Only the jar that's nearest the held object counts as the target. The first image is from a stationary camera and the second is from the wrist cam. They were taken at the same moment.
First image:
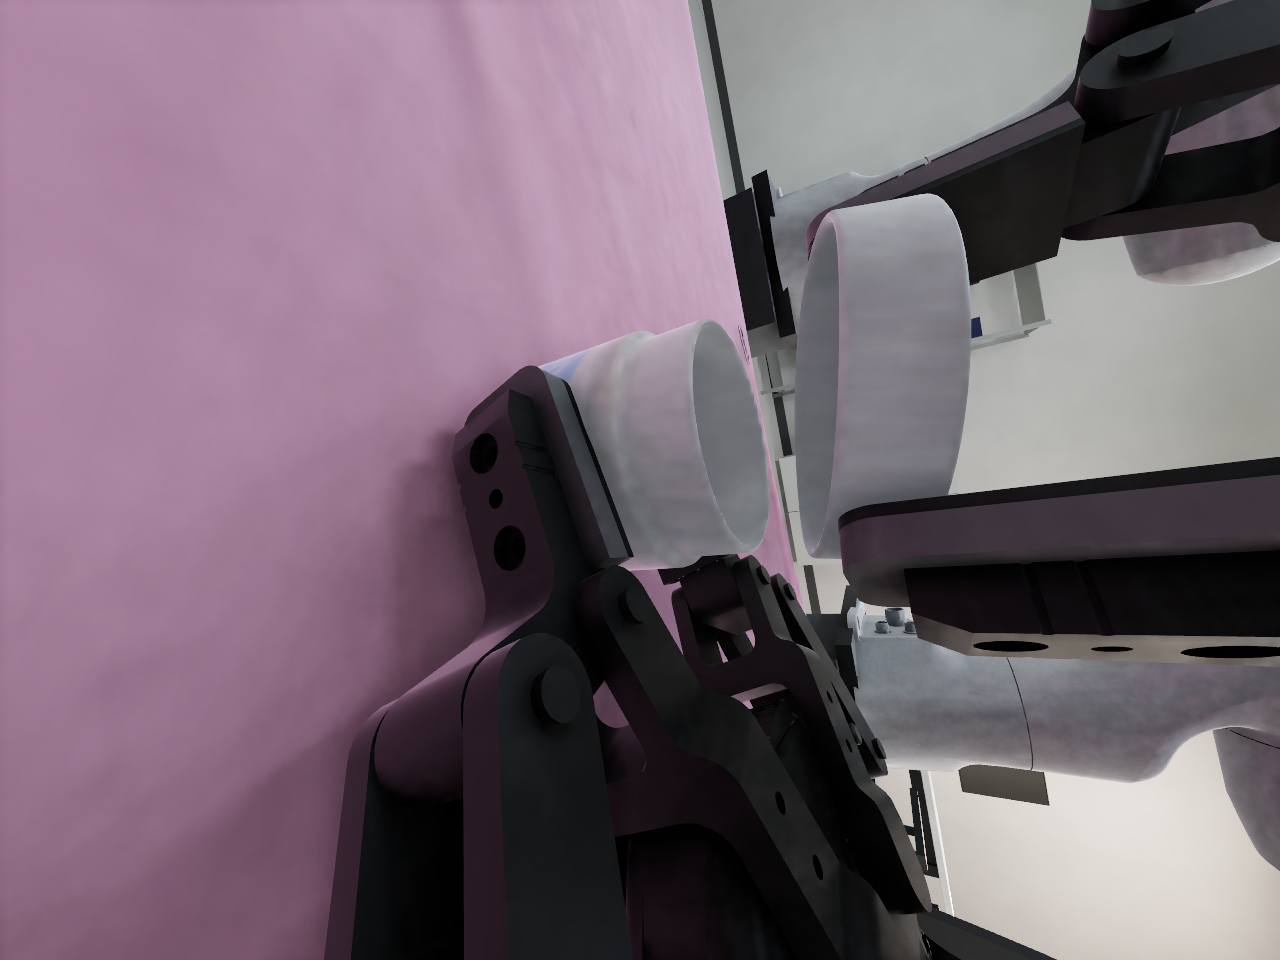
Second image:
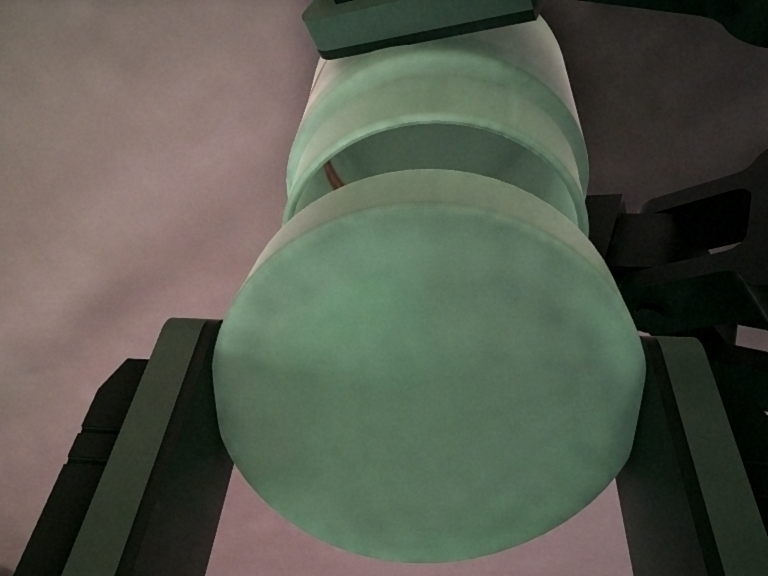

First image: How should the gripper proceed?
Swing the held object's back end 11° toward the top of the picture and 14° to the near side, pivoting on its leading end. Move the held object 4.2 mm toward the bottom of the picture and 4.9 mm to the far side. Then push it straight on.
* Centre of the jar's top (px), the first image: x=737, y=435
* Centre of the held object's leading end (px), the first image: x=807, y=396
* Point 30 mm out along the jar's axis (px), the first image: x=914, y=399
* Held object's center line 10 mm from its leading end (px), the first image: x=871, y=393
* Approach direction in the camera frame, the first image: [-0.86, 0.15, 0.48]
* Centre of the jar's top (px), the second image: x=433, y=251
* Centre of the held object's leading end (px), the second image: x=428, y=353
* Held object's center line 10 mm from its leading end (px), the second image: x=427, y=393
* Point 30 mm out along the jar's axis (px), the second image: x=429, y=415
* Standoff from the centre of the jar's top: 14.6 mm
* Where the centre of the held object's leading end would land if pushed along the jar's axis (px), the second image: x=430, y=282
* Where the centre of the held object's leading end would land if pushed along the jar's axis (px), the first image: x=725, y=415
